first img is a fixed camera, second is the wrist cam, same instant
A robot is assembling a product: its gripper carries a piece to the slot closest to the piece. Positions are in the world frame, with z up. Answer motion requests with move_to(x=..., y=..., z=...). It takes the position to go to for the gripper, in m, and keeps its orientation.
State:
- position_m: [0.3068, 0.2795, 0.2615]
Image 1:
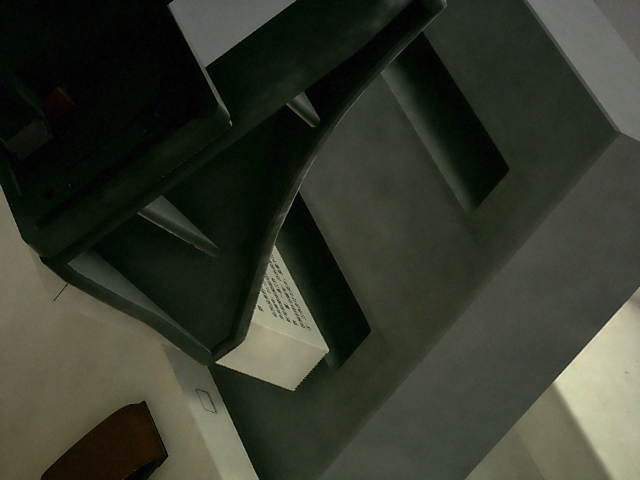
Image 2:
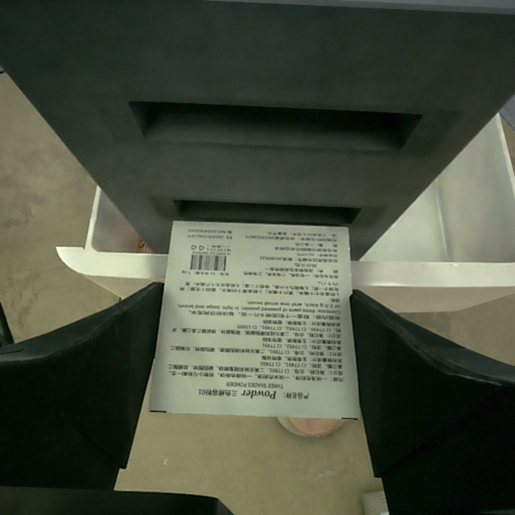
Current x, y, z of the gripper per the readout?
[0.3068, 0.2795, 0.2615]

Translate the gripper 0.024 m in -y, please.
move_to(x=0.3068, y=0.2555, z=0.2615)
